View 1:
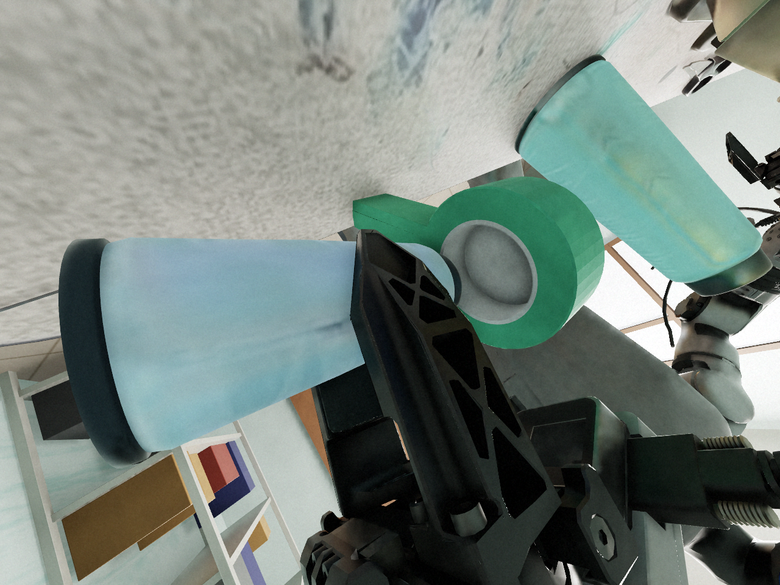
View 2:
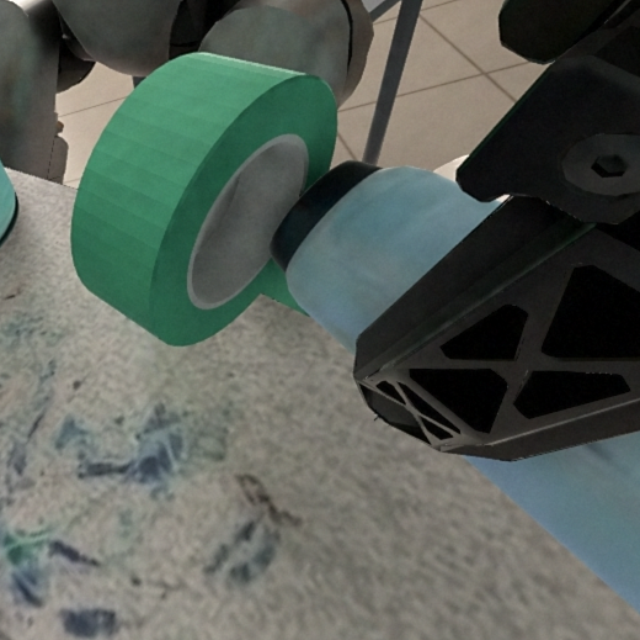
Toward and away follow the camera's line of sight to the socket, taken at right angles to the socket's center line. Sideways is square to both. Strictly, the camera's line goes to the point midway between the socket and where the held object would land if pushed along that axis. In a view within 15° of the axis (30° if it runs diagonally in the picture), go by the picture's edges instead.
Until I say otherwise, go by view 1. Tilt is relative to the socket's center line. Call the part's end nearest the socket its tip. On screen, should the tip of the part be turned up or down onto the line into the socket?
up
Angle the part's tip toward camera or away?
toward
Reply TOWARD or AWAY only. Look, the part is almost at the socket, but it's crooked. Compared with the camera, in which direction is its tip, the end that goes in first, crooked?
AWAY
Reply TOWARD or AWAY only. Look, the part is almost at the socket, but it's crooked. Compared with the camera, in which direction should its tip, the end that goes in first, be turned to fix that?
TOWARD
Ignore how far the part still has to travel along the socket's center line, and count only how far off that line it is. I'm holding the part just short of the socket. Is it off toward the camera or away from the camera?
It's off away from the camera.
